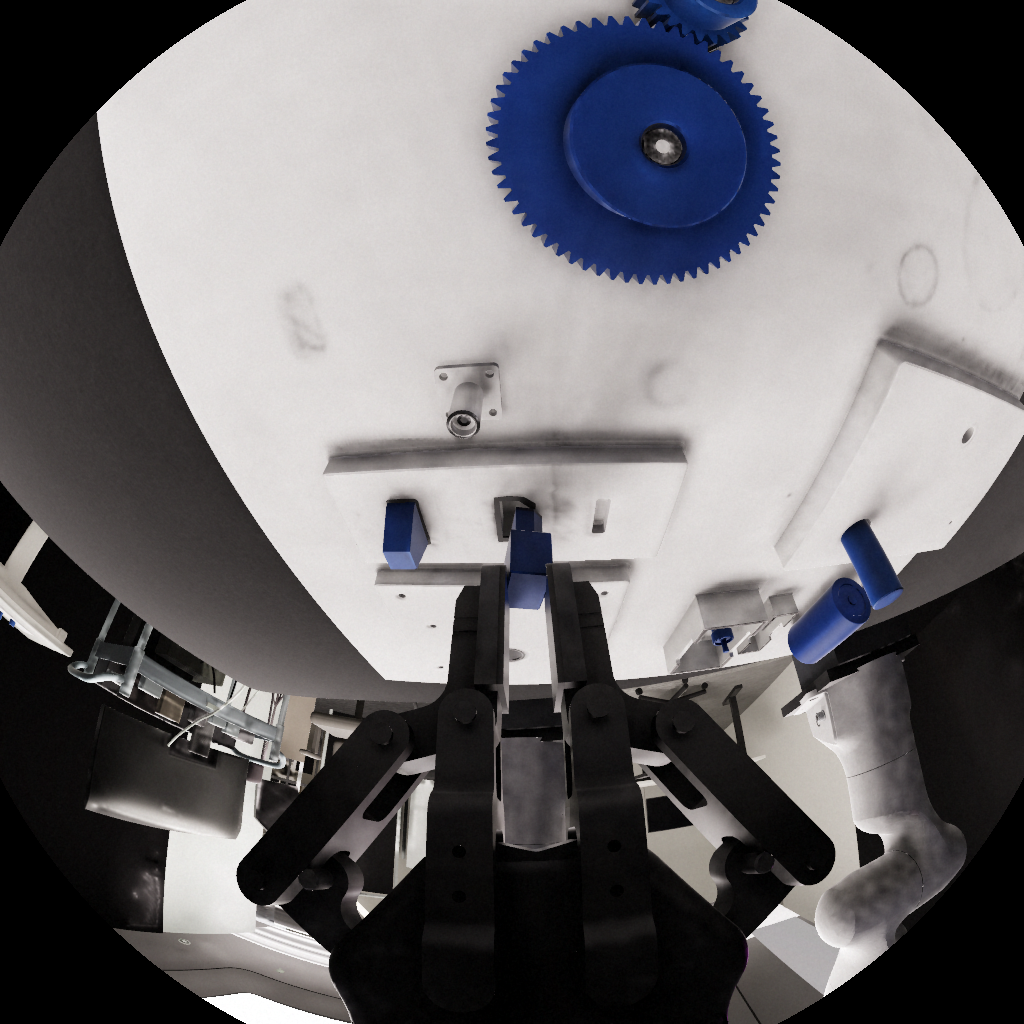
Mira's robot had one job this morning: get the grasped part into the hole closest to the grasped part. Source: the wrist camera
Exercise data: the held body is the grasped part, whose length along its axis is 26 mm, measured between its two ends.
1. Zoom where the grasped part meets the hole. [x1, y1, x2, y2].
[430, 470, 580, 620]
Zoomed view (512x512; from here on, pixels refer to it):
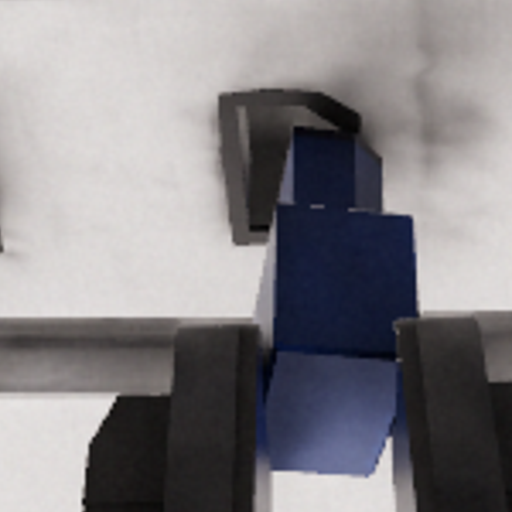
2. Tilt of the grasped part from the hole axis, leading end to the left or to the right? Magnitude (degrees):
0°
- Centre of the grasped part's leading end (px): (326, 190)
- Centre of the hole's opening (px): (291, 171)
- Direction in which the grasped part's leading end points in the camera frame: [0.02, -0.74, 0.67]
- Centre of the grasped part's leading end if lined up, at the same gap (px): (291, 187)
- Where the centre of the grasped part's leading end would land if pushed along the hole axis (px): (325, 174)
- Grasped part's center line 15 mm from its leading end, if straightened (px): (328, 316)
